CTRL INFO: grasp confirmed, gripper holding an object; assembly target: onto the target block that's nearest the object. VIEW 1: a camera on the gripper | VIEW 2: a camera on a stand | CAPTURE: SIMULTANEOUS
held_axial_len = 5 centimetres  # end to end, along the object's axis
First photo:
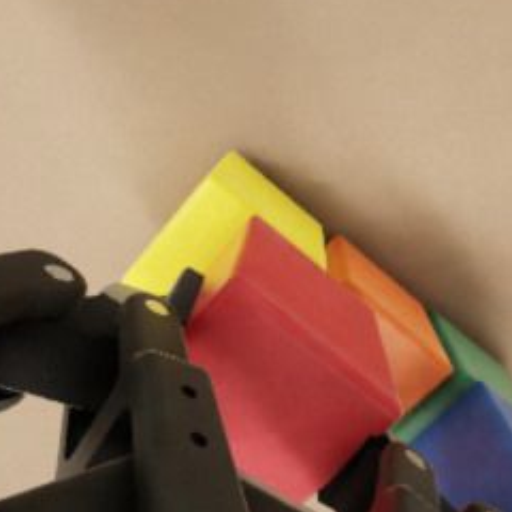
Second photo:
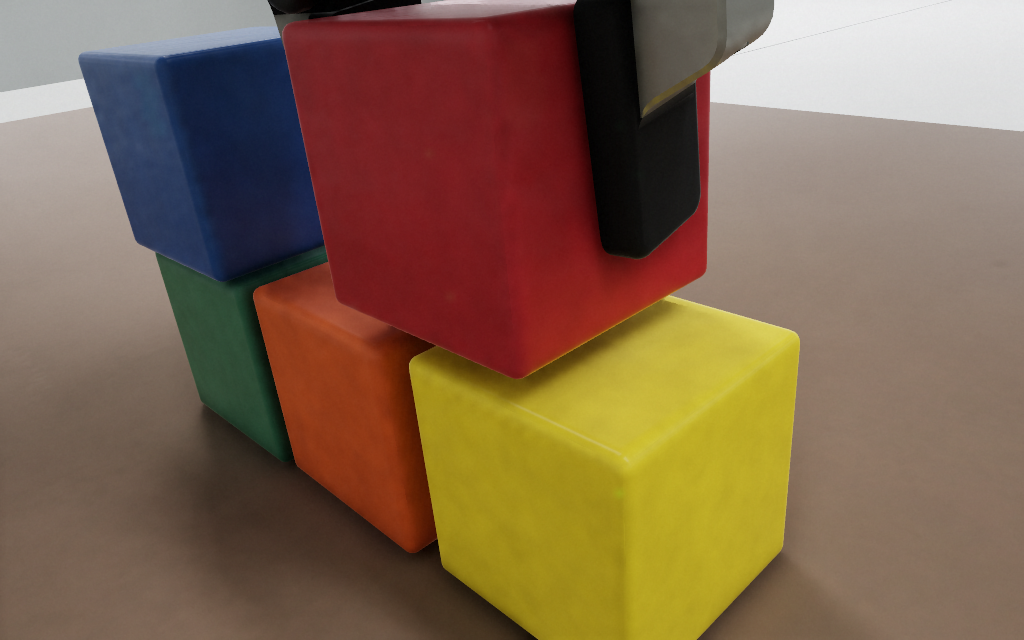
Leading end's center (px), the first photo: [265, 316]
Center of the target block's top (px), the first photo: [222, 278]
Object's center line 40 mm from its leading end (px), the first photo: [253, 394]
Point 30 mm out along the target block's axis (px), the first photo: [204, 322]
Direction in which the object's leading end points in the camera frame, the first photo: [0.05, -0.27, 0.96]
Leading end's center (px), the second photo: [519, 291]
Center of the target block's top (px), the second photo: [601, 343]
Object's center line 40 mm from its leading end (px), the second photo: [498, 66]
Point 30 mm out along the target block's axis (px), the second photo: [593, 175]
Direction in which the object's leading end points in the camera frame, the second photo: [0.09, 0.90, 0.43]
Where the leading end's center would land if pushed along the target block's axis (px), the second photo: [522, 321]
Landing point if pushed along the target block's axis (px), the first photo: [266, 307]

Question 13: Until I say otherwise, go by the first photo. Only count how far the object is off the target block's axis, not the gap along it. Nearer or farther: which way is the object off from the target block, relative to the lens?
Farther

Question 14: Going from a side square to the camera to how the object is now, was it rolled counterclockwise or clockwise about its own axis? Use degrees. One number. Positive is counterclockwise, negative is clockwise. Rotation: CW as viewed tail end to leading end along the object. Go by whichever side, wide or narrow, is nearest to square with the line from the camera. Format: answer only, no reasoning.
-32

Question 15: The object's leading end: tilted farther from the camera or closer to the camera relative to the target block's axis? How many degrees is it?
0°

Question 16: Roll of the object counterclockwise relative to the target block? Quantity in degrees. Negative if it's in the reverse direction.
0

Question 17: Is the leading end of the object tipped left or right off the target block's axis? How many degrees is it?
0°

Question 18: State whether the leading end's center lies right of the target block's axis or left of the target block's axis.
Right

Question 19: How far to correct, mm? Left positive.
16.8 mm

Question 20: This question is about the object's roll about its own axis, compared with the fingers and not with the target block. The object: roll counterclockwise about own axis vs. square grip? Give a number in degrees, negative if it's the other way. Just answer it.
-8

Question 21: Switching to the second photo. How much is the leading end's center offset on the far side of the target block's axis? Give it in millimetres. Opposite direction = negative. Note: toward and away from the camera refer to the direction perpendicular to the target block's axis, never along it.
+11.0

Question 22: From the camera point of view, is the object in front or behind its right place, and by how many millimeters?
Behind, 11.0 mm
